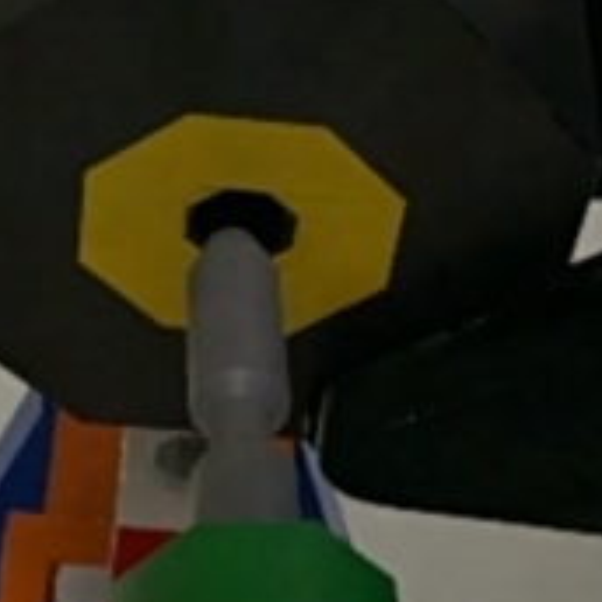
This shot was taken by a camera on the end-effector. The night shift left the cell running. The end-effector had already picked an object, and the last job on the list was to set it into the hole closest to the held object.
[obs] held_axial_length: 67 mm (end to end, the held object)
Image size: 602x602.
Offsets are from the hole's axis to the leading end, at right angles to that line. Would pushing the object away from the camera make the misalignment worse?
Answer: No
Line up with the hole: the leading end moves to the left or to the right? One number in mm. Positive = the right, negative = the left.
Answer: +0.6
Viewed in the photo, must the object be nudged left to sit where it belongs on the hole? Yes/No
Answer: No
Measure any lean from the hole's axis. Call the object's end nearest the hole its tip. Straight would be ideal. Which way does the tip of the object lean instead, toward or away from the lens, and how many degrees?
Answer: Away from the lens, 11°
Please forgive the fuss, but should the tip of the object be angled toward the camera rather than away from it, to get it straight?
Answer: Yes
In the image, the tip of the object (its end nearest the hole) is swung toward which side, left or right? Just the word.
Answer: left
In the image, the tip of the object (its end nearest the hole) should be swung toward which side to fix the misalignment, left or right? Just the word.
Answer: right
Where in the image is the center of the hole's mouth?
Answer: (241, 230)
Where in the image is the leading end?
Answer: (231, 243)
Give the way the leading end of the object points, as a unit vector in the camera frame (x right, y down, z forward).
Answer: [-0.12, -0.59, 0.80]
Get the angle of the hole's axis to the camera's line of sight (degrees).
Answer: 48
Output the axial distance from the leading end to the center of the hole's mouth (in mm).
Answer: 7.2
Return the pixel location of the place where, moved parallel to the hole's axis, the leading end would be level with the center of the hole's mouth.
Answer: (233, 165)
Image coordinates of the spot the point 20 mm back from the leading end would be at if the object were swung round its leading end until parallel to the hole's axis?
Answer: (222, 494)
